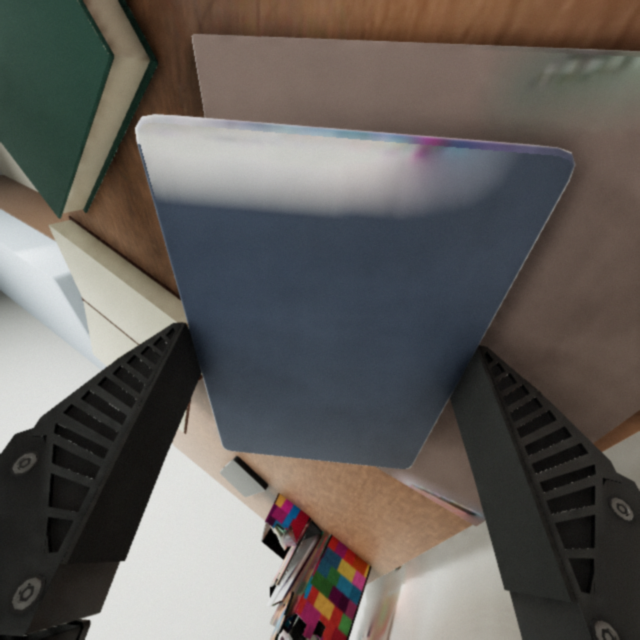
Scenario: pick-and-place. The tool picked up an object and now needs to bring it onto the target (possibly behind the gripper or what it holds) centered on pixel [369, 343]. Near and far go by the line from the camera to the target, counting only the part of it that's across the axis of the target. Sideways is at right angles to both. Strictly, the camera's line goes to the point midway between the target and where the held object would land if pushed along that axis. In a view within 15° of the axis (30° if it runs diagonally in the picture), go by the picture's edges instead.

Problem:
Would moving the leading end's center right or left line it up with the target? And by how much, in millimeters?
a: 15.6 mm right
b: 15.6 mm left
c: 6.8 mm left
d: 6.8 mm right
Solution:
a

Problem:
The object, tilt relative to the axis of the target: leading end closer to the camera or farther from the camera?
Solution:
farther

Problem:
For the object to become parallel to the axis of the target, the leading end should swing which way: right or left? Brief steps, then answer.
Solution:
Leading end at [328, 343]
10 mm back along its center line: [327, 360]
If it were straight, that would be at [316, 358]
The difference has a component of 10.2 px right
At about 2.51 px/mm, that's 10.2 / 2.51 = 4.1 mm
Its back end leans asin(4.1 / 10) = 24° that way, so its leading end points left
So: right

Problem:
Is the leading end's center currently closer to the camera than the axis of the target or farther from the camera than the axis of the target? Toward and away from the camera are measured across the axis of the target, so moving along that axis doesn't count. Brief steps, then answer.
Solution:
Leading end at [328, 343], target at [369, 343]
Gap along the axis ≈ 32.6 mm
Pushed straight on, it lands at [359, 307]
Its miss has a component of 23.2 px closer to the camera
Scale that way ≈ 1.43 px/mm
Offset = 23.2 / 1.43 = 16.2 mm
So: closer

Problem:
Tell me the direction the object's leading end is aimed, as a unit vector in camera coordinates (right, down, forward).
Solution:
[0.07, -0.59, 0.81]
